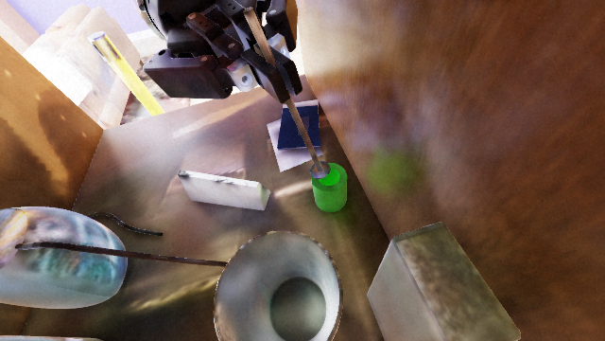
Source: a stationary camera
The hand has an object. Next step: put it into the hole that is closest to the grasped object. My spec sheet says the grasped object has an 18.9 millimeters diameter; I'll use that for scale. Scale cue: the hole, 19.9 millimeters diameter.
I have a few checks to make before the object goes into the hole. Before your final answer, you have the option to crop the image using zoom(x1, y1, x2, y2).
zoom(270, 100, 370, 200)
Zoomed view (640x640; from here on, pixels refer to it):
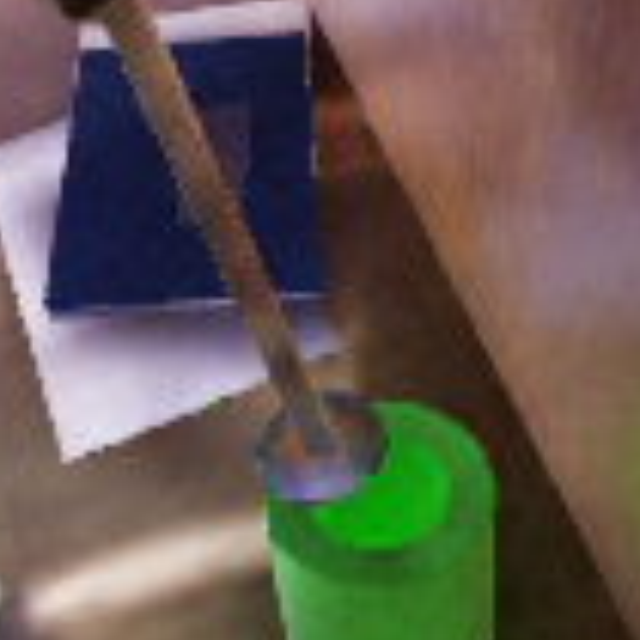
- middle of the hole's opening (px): [377, 489]
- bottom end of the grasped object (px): [324, 451]
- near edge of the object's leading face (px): [329, 505]
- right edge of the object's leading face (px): [389, 437]
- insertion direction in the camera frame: [0.14, 0.59, 0.79]
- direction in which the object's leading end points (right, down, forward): [0.31, 0.57, 0.76]
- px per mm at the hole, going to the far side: 5.7
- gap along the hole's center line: 4.4 mm
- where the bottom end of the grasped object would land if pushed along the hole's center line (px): [326, 469]
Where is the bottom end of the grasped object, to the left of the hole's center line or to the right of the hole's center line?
left
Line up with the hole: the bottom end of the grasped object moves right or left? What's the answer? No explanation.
right
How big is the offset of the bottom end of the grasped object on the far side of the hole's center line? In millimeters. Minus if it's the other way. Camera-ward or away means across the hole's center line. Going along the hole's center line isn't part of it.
+4.5
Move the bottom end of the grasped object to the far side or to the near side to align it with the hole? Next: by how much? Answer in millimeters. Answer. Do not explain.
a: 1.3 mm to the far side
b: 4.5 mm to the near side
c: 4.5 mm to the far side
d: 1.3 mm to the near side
b
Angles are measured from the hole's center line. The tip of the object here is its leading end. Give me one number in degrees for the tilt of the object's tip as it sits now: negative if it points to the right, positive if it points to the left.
-10°
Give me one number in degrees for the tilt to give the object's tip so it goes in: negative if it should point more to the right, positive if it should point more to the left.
+10°
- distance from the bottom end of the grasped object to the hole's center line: 8.3 mm
